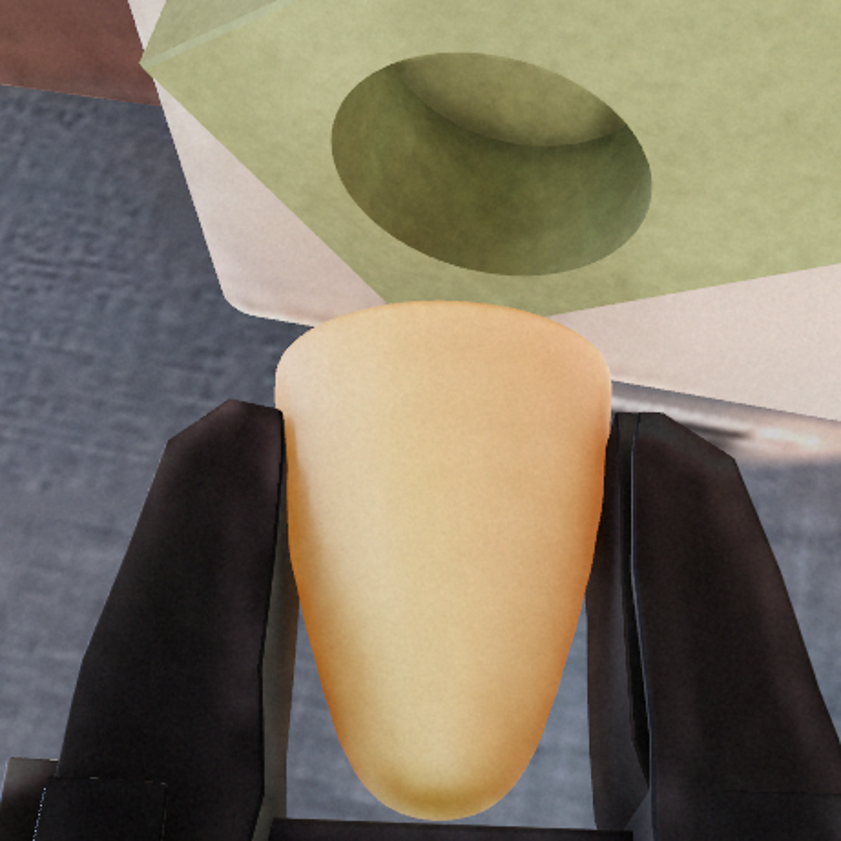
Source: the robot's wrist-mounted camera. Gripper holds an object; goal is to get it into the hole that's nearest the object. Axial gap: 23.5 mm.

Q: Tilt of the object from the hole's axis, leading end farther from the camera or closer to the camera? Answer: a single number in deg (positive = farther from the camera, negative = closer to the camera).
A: -2
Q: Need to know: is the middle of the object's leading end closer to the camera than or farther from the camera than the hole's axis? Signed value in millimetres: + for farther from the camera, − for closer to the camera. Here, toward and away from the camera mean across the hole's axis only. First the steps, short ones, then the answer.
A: Leading end at [442, 380], hole at [487, 177]
Gap along the axis ≈ 23.5 mm
Pushed straight in, it lands at [487, 202]
Its miss has a component of 23.6 px farther from the camera
Scale that way ≈ 5.76 px/mm
Offset = 23.6 / 5.76 = 4.1 mm
Answer: 4.1
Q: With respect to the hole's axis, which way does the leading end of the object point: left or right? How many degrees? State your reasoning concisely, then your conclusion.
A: Leading end at [442, 380]
30 mm back along its center line: [438, 664]
If it were straight, that would be at [373, 652]
The difference has a component of 66.2 px right
At about 10.56 px/mm, that's 66.2 / 10.56 = 6.3 mm
Its rear end leans asin(6.3 / 30) = 12° that way, so its leading end points left
Answer: 12 degrees left
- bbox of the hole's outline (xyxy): [331, 52, 651, 275]
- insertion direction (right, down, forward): [0.23, -0.89, 0.39]
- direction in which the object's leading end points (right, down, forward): [0.02, -0.93, 0.36]
